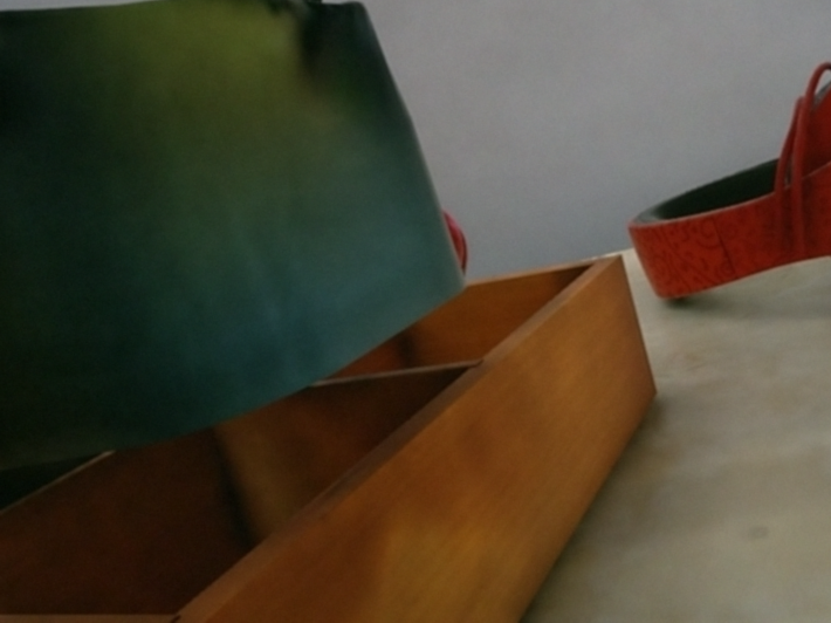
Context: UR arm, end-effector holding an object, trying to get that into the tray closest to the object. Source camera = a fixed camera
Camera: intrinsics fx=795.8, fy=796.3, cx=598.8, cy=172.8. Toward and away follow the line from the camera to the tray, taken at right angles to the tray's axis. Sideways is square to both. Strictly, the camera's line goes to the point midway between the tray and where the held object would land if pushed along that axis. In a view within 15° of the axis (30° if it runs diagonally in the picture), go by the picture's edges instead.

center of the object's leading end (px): [252, 363]
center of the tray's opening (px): [192, 474]
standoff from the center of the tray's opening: 17 mm
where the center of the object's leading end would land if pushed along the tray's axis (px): [276, 443]
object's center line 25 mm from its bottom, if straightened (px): [215, 244]

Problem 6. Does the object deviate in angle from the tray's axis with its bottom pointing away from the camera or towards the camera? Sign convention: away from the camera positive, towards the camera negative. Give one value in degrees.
-2.9

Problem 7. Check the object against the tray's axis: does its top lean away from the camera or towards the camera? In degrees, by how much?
2.9 degrees away

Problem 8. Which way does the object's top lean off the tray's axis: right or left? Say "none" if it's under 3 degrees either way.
none

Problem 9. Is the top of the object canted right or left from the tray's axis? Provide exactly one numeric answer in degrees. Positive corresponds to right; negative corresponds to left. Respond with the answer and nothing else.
-1.5

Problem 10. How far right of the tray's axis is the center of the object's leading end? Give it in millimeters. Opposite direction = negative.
16

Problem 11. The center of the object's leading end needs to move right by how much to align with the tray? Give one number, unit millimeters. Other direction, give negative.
-16
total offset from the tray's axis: 16 mm
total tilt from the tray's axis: 3.3 degrees
